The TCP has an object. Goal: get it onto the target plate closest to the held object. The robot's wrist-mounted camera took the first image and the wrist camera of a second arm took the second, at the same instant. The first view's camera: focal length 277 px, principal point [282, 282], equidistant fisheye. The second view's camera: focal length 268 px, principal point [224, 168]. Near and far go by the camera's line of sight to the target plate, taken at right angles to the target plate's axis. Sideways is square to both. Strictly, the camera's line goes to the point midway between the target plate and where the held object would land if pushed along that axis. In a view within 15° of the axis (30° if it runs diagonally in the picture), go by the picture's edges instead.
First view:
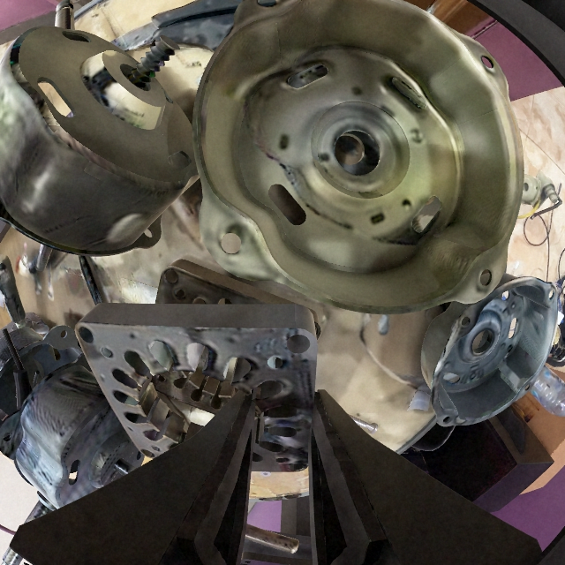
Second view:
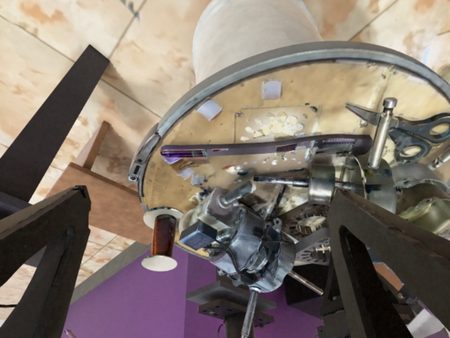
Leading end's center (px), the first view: [207, 393]
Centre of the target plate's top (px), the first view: [219, 361]
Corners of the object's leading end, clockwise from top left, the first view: [90, 302], [315, 303], [306, 449], [151, 437]
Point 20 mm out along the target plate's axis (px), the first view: [208, 388]
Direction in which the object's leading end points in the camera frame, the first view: [0.01, -0.41, 0.91]
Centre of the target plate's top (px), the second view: [312, 225]
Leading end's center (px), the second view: [325, 244]
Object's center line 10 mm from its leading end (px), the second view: [327, 251]
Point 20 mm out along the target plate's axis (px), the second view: [317, 238]
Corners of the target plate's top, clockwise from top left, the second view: [274, 225], [325, 201], [350, 224], [303, 244]
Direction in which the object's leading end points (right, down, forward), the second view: [-0.02, -0.79, 0.62]
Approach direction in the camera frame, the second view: [-0.04, -0.72, 0.69]
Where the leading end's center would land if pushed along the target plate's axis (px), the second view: [318, 223]
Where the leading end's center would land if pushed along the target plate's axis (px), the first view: [225, 349]

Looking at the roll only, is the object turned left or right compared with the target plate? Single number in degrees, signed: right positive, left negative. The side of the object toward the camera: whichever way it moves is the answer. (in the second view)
-23

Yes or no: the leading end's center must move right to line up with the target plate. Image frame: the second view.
No

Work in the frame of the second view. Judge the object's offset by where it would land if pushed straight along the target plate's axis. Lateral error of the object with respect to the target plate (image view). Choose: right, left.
Right

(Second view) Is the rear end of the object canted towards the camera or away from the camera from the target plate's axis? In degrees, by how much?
5° away

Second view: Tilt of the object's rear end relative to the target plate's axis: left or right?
Left

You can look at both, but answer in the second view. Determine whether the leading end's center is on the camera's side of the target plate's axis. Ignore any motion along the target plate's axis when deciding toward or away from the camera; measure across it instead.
Yes

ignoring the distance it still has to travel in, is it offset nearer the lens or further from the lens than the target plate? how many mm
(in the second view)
nearer the lens, 2.0 mm

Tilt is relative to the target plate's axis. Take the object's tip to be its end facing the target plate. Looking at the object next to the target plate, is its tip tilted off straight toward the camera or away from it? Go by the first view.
Its tip is tilted off toward the camera.

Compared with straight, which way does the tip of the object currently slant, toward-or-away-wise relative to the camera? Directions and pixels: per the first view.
Toward the camera
